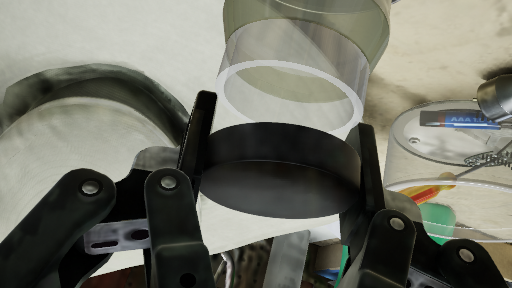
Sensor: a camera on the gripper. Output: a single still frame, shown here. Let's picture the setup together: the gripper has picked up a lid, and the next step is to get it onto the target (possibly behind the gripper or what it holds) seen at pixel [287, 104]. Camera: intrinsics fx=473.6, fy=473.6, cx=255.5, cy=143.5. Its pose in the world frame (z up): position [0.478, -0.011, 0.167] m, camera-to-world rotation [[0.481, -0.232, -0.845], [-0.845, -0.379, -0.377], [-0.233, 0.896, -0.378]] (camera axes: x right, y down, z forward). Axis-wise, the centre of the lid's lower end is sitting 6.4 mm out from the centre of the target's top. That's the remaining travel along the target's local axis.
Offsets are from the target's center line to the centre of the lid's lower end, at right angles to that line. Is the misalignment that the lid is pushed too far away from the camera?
Yes
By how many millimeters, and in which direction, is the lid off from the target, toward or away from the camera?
25.7 mm away from the camera
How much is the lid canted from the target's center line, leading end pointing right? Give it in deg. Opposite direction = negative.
-7
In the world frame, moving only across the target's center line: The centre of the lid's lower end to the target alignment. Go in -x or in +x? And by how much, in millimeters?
+x, 22.2 mm
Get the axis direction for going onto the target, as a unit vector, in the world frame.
[0.00, 0.00, -1.00]
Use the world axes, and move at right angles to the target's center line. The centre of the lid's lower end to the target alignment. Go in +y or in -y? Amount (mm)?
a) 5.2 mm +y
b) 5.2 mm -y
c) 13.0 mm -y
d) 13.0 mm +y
d
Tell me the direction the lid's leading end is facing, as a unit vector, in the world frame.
[-0.11, 0.08, -0.99]
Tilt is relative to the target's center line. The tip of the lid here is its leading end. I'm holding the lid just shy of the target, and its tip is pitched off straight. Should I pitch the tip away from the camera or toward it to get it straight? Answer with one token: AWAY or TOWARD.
TOWARD
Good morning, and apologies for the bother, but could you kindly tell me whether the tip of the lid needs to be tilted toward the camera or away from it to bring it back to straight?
Toward
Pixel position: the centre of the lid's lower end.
(279, 160)
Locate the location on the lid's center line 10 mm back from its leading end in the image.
(276, 190)
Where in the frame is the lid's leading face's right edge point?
(358, 169)
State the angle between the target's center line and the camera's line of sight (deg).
62°
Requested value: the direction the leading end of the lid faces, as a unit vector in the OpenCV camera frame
[0.11, -0.89, 0.44]
